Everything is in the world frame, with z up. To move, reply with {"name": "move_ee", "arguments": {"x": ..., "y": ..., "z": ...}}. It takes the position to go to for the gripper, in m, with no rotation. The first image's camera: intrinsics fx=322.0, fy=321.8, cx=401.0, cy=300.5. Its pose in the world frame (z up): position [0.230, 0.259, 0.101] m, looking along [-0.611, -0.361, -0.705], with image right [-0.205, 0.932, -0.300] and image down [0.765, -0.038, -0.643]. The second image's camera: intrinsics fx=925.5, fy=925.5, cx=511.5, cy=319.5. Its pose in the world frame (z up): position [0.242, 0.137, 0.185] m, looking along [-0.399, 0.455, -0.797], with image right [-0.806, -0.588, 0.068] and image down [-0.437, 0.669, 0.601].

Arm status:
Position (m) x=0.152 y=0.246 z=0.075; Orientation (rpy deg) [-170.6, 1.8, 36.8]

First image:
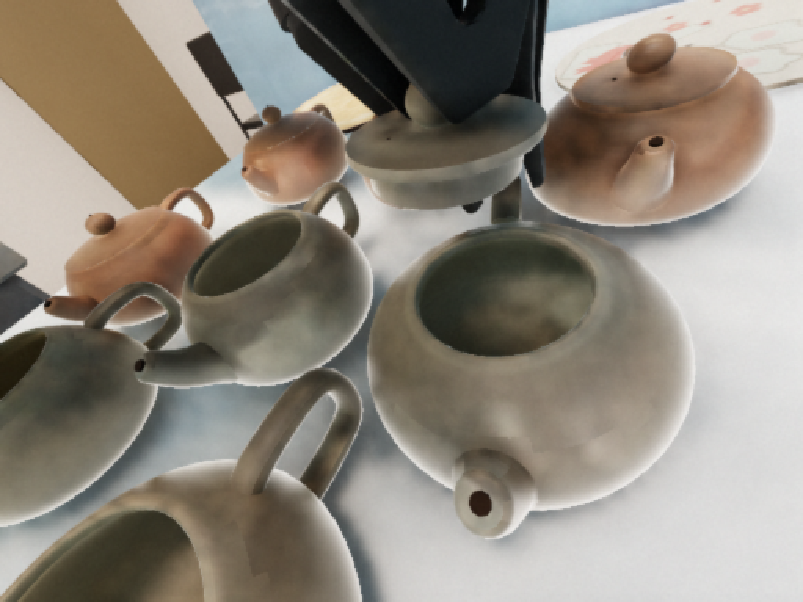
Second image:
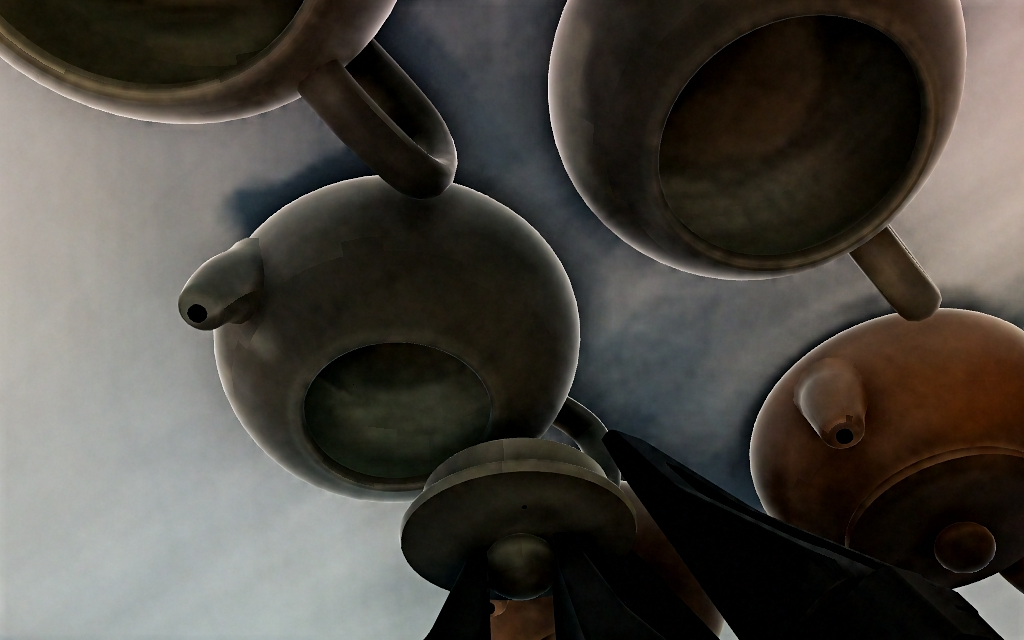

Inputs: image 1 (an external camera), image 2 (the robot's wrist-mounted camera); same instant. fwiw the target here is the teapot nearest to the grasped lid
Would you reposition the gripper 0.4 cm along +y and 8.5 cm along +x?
{"name": "move_ee", "arguments": {"x": 0.237, "y": 0.250, "z": 0.075}}
